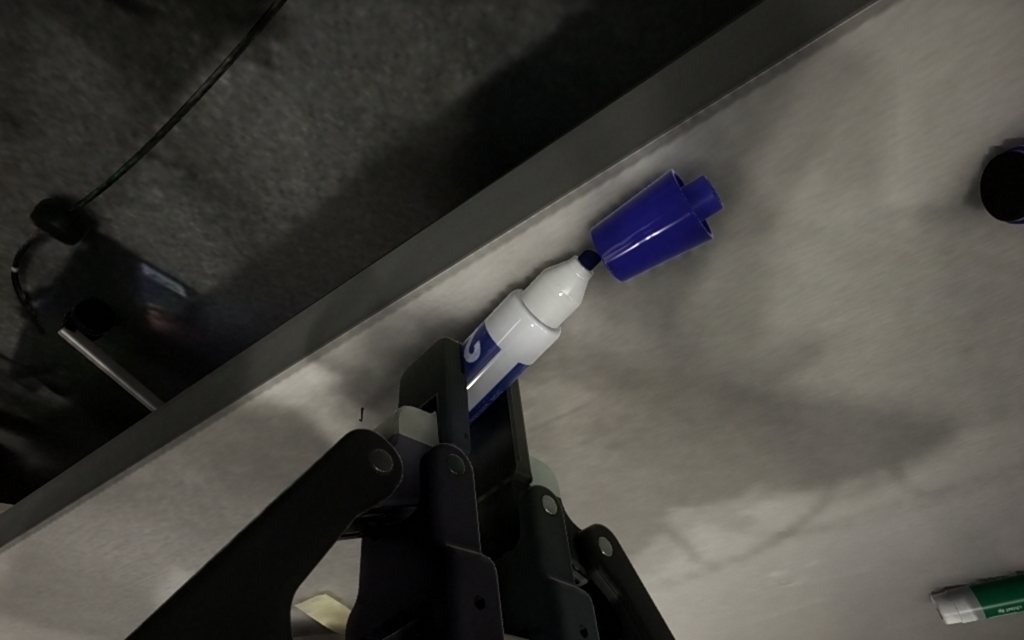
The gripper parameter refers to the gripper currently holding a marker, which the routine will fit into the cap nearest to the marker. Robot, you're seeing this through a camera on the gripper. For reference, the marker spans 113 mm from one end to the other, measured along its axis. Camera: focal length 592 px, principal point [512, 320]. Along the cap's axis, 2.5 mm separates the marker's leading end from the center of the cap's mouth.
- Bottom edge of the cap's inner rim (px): [622, 278]
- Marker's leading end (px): [597, 252]
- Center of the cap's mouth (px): [608, 255]
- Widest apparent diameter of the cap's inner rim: 55 px
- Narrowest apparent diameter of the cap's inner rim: 13 px
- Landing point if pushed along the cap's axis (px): [606, 247]
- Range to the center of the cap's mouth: 14.8 cm
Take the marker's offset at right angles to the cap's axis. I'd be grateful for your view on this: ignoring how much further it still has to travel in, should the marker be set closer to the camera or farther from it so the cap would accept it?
closer
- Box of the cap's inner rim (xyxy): [592, 231, 623, 278]
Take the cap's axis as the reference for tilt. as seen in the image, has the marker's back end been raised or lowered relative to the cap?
it's been lowered.
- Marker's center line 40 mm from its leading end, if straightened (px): [477, 326]
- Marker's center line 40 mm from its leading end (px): [494, 357]
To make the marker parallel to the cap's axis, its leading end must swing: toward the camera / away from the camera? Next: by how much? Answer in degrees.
Toward, 5°
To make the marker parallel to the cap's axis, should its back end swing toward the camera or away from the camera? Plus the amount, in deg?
Away, 5°
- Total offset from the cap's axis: 3 mm
